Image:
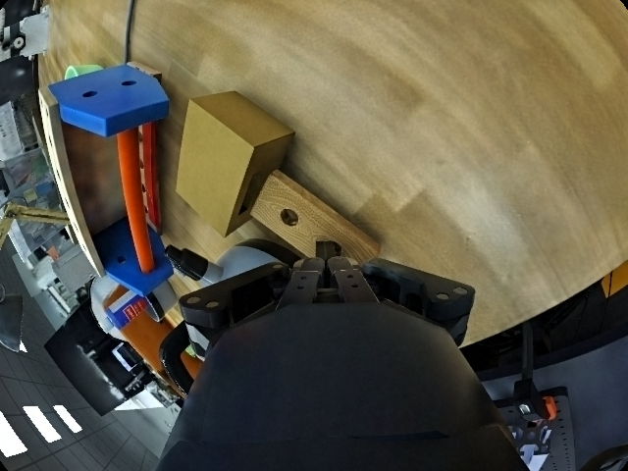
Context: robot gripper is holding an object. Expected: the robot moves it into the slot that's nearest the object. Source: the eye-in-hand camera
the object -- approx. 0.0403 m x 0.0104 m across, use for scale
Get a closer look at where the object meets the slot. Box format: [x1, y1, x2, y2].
[160, 90, 390, 320]
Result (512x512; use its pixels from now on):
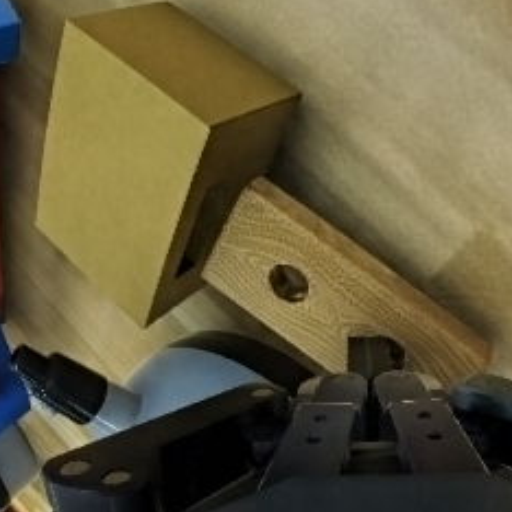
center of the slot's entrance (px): [200, 230]
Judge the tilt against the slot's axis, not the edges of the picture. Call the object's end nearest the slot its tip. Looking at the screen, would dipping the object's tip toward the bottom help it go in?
No
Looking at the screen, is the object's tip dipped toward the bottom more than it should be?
Yes
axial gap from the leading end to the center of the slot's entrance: 5.9 mm
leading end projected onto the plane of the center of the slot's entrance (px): [214, 215]
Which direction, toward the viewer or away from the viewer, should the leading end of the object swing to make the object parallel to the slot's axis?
away
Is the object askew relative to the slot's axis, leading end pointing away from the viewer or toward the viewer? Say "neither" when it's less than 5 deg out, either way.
toward
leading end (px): [227, 226]
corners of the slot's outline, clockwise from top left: [207, 187], [231, 175], [196, 265], [174, 279]
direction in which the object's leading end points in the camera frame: [-0.81, -0.59, -0.05]
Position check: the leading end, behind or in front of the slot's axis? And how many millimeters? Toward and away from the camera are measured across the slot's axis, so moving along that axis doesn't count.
0.9 mm behind
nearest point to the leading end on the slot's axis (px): [214, 241]
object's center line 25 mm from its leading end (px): [291, 273]
